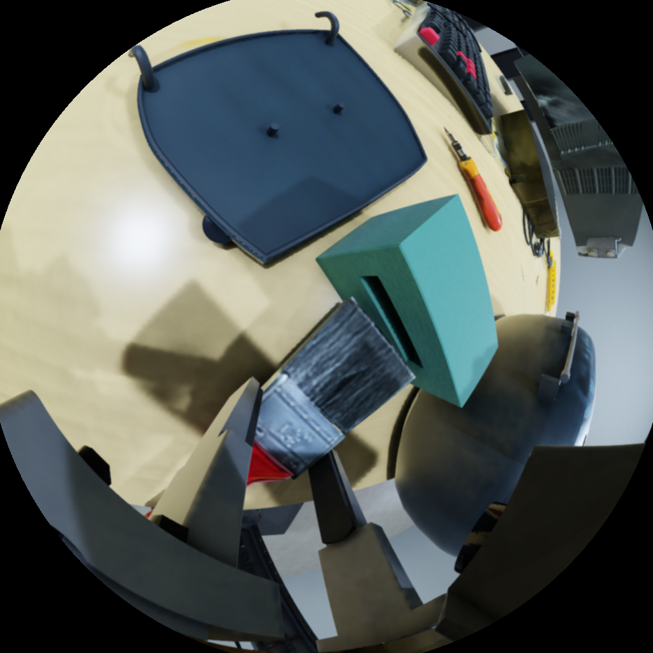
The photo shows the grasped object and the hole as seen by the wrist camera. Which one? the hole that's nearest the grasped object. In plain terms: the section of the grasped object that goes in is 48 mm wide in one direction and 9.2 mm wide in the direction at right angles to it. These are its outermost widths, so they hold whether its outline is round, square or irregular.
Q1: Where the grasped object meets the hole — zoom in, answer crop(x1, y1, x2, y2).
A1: crop(170, 210, 470, 510)
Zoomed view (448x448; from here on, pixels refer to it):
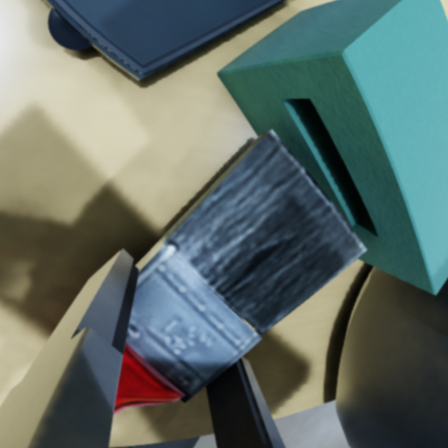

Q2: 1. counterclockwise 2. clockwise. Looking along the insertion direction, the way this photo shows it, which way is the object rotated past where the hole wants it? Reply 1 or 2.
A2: 1

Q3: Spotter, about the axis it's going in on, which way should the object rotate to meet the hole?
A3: Clockwise

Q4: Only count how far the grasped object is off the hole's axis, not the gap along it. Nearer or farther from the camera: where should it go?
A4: nearer

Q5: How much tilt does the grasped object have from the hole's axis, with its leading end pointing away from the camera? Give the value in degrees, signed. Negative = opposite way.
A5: -0.8

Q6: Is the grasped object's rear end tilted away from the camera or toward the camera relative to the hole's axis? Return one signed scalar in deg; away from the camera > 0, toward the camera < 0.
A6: 0.8

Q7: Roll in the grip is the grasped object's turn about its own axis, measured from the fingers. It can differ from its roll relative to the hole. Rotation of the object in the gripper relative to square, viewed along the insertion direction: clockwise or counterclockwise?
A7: Counterclockwise

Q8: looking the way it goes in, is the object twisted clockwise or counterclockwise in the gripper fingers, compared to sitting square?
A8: counterclockwise

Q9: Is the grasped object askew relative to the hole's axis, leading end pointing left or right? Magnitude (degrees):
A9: Right, 0.7°

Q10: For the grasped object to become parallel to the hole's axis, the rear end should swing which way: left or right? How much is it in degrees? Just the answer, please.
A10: Right, 0.7°
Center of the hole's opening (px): x=336, y=174
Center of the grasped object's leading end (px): x=317, y=192
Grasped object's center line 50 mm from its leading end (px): x=194, y=313
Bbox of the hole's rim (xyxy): [281, 98, 379, 237]
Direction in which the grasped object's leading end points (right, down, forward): [0.72, -0.66, 0.23]
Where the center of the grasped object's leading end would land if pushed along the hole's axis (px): x=326, y=183
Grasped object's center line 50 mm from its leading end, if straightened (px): x=195, y=315
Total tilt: 1.0°
